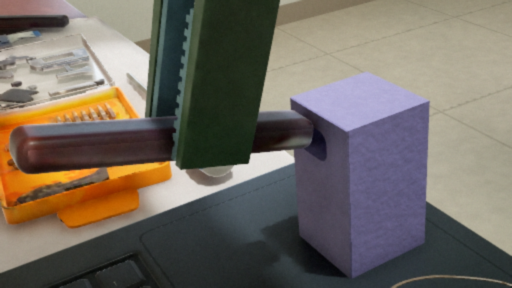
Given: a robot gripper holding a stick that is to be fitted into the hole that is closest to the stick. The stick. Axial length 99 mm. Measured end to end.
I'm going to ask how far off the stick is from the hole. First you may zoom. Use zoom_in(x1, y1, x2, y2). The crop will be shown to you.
zoom_in(230, 80, 340, 190)
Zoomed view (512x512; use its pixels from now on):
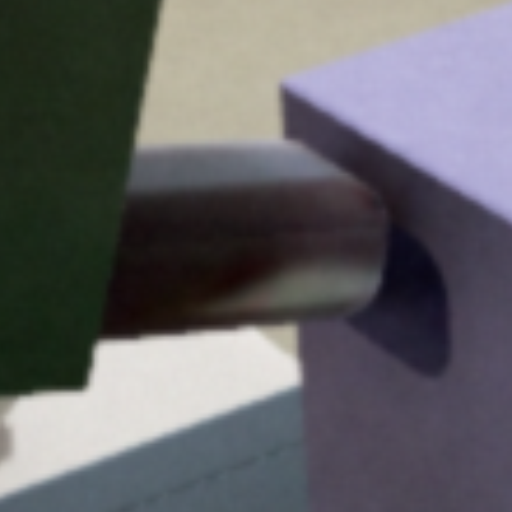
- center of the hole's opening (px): (384, 284)
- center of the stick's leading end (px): (345, 224)
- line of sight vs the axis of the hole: 61°
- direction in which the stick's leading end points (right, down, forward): [0.85, -0.07, 0.52]
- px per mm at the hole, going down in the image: 13.2
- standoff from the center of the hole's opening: 2.0 mm
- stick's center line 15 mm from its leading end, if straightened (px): (176, 285)
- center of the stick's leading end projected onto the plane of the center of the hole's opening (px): (368, 216)
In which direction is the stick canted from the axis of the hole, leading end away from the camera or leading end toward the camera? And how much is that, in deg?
away, 8°
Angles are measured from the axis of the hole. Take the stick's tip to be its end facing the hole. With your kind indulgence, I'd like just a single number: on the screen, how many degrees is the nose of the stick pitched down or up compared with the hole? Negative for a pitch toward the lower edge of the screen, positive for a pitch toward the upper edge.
-12°
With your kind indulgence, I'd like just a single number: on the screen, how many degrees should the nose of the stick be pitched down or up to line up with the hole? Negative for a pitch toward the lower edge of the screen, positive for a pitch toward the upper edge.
+12°
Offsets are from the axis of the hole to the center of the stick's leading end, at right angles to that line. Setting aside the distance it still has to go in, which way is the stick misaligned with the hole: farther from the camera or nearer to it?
Nearer
